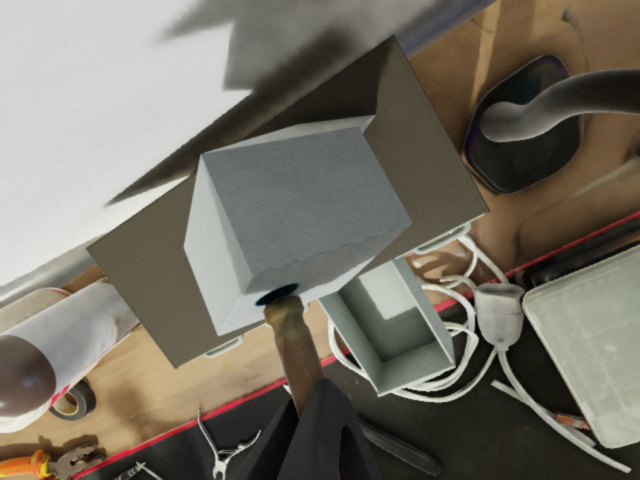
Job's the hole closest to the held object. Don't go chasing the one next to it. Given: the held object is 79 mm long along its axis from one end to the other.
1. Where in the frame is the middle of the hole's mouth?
(277, 294)

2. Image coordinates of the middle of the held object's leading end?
(280, 302)

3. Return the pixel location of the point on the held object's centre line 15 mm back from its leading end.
(296, 342)

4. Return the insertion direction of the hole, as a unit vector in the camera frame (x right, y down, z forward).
[-0.42, -0.86, 0.27]

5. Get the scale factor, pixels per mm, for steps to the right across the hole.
3.0

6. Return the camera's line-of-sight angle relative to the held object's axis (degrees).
71

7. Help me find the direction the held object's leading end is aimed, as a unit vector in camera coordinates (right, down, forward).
[-0.37, -0.83, 0.41]

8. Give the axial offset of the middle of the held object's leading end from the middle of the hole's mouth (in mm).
1.2

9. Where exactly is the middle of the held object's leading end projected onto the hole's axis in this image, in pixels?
(278, 298)

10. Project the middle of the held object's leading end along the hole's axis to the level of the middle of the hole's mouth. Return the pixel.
(279, 299)

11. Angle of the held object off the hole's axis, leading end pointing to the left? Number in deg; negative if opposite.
-3

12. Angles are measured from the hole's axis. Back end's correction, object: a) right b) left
a

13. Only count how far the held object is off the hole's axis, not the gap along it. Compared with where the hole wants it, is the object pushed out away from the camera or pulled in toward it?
Pushed out

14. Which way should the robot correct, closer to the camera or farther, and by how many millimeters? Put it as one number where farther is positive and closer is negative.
-8.9 mm

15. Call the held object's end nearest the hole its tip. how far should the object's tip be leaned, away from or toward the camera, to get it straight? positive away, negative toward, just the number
-8°

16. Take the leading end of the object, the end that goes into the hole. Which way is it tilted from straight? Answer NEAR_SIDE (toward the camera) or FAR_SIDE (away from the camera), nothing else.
FAR_SIDE

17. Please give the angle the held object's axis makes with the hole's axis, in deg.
9
